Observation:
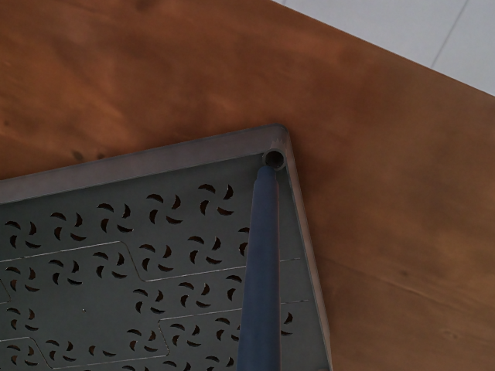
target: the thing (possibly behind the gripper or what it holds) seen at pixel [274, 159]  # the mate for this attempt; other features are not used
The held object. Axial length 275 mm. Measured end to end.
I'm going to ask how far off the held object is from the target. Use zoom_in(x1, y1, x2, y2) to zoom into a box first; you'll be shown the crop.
zoom_in(230, 130, 330, 230)
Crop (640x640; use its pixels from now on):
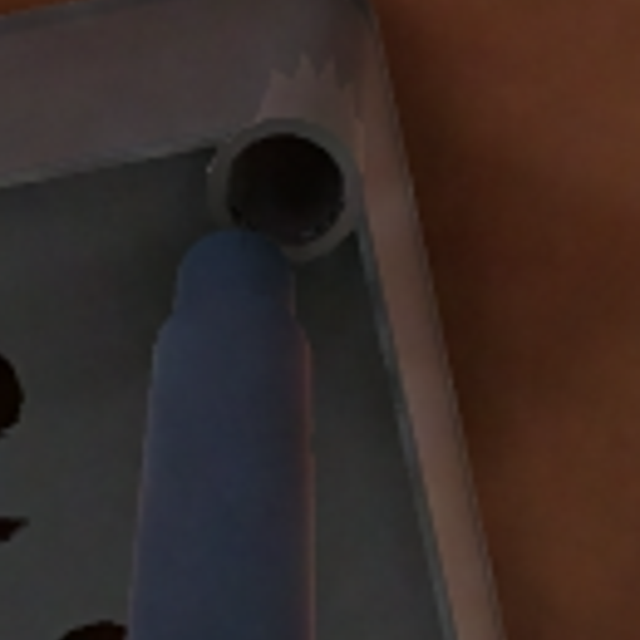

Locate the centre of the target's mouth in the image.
(284, 191)

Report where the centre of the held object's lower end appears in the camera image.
(235, 282)

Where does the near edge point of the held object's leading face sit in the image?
(240, 229)

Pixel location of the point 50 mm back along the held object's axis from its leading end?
(225, 525)

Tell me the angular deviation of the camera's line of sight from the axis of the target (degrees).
20 degrees

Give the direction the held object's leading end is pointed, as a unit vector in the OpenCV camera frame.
[0.06, -0.46, 0.88]

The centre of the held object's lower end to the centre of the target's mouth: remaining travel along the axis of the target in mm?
3 mm

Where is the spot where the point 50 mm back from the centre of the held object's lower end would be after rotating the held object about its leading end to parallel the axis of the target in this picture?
(210, 492)

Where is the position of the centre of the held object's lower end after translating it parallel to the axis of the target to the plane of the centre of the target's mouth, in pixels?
(236, 272)

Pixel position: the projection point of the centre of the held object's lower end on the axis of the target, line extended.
(284, 200)

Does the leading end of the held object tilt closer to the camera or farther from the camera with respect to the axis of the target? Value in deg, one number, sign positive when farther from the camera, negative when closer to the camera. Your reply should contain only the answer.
-4

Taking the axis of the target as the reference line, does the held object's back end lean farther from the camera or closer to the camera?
farther

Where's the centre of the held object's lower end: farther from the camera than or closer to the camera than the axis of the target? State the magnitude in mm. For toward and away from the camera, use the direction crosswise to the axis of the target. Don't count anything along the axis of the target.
farther, 10 mm

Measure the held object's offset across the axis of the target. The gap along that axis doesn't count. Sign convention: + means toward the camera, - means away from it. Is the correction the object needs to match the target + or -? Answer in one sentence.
The correction is +.
